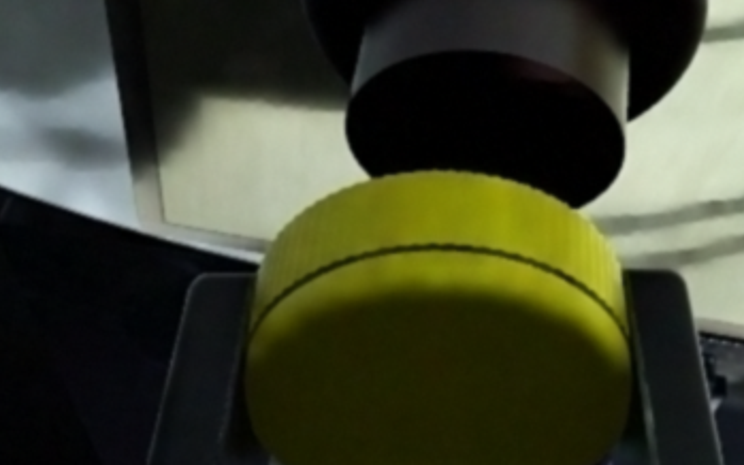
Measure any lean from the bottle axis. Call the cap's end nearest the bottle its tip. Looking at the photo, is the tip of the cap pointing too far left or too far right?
It's pointing too far left.

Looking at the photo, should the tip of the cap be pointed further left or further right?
It should be pointed further right.

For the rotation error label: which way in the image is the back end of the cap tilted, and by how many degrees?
Right, 5.5°

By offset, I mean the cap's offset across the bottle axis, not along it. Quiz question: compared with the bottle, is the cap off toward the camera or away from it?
Away from it

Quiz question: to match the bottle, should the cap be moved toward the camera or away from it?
Toward it

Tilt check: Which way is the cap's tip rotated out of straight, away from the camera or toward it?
The tip is rotated 12.2° away from the camera.

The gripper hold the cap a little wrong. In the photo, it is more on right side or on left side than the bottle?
Left side

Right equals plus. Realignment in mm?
2.4 mm
